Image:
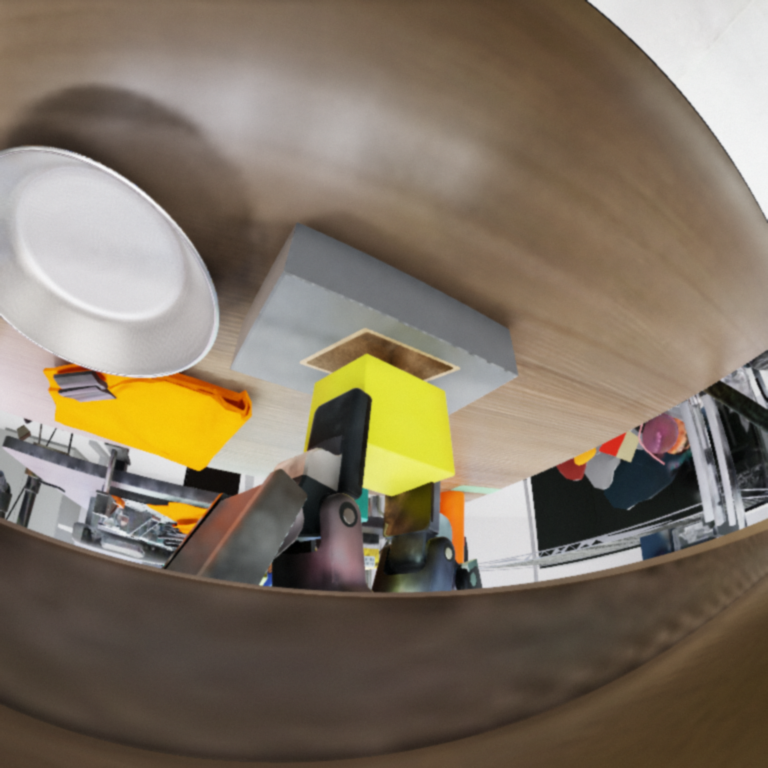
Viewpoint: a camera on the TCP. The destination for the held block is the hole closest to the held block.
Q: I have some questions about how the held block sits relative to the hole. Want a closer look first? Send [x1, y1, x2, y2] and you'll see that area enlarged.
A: [230, 250, 500, 520]
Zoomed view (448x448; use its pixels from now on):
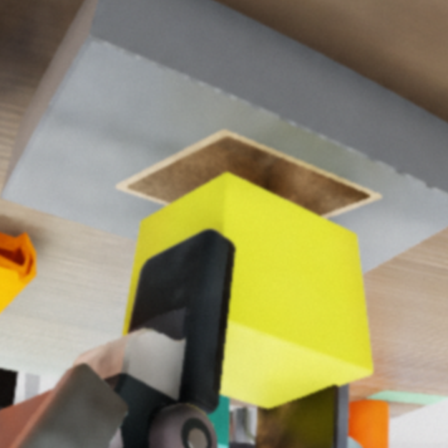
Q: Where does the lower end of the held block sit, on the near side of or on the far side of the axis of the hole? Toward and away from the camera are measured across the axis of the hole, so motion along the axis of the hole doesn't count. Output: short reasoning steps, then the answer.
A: Leading end at (249, 227), hole at (249, 191)
Gap along the axis ≈ 9.0 mm
Pushed straight in, it lands at (250, 196)
Its miss has a component of 5.3 px to the far side
Scale that way ≈ 2.16 px/mm
Offset = 5.3 / 2.16 = 2.5 mm
Answer: Far side
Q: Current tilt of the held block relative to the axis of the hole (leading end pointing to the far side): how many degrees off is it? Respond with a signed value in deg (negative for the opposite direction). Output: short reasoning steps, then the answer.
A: If it were straight, the held block would be seen about 60° from end-on
It's seen about 48° from end-on
Its tail end leans 60 - 48 = 12° to the near side, so its leading end points to the far side
Answer: 12
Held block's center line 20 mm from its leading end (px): (248, 292)
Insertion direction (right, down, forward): [0.01, -0.86, 0.51]
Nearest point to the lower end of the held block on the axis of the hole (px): (248, 222)
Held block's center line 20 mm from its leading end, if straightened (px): (248, 301)
